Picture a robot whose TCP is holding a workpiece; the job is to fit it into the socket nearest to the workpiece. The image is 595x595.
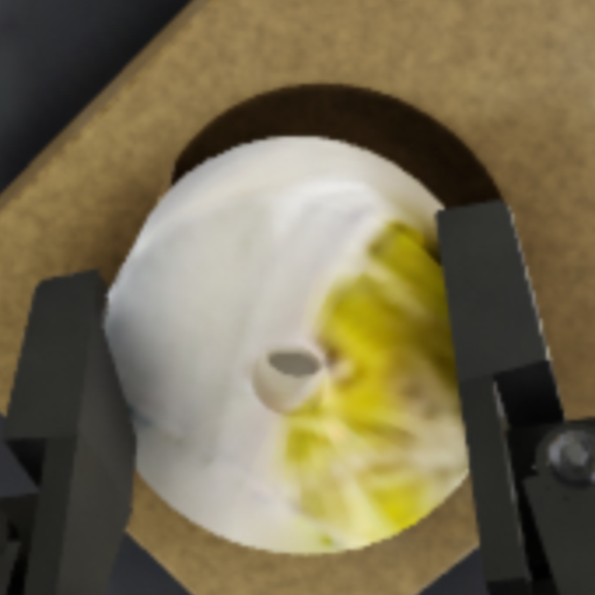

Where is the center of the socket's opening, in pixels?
(330, 255)
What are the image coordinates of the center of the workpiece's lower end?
(305, 301)
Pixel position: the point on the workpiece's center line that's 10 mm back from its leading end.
(297, 343)
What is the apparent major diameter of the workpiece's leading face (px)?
356
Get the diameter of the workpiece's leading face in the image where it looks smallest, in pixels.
321
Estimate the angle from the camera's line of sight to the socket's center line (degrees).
25.3
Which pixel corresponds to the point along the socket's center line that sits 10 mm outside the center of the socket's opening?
(324, 296)
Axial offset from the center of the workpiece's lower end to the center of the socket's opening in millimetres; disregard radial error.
1.1 mm
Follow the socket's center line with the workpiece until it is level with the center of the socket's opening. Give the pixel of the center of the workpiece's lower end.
(306, 297)
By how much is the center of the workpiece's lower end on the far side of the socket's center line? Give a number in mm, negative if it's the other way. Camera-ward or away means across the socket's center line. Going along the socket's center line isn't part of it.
5.7
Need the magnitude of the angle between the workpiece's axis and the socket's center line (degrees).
1.2
